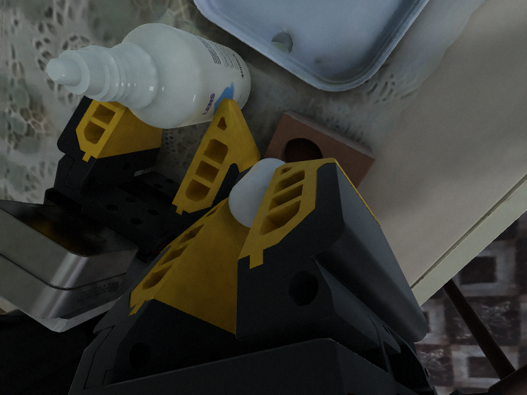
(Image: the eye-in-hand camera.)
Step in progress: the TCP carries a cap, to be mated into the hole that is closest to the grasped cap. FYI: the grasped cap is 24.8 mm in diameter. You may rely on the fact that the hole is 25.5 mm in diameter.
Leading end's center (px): (272, 183)
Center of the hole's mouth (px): (299, 160)
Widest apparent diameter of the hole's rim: 45 px
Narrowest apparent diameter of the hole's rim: 44 px
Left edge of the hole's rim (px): (277, 159)
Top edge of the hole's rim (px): (300, 137)
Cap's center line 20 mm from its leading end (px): (259, 197)
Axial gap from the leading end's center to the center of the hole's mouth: 31 mm

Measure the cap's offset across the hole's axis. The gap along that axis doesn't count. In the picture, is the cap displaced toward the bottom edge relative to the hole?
Yes

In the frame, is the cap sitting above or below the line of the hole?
Below
